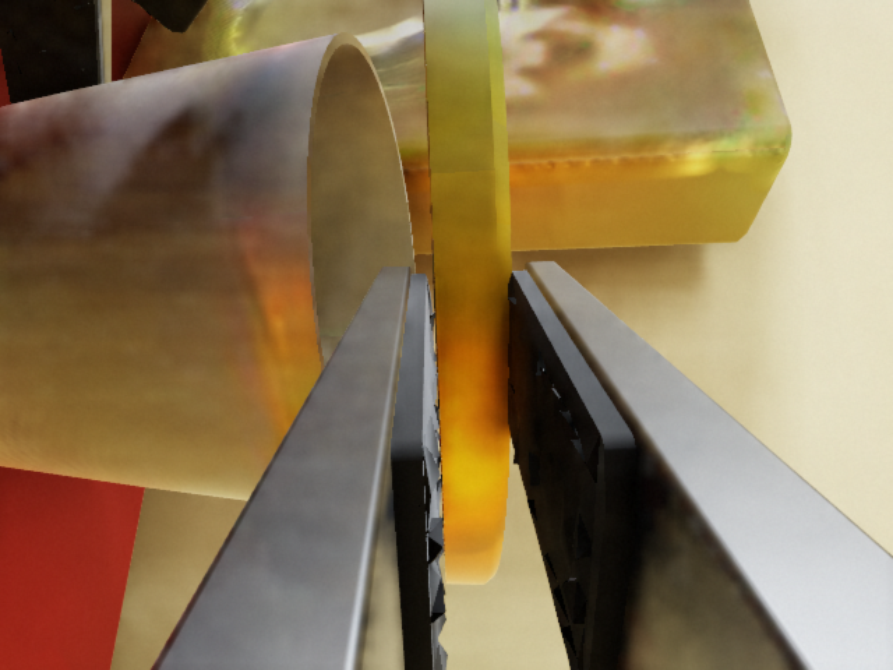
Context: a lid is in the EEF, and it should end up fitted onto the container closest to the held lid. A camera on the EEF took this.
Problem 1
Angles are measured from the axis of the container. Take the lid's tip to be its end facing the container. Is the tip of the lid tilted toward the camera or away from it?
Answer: toward

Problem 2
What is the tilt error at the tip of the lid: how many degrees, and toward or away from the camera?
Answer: 9° toward the camera

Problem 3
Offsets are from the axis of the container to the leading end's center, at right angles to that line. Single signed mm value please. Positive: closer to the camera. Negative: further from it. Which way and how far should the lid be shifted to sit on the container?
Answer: -26.3

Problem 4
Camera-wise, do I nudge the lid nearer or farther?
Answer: farther
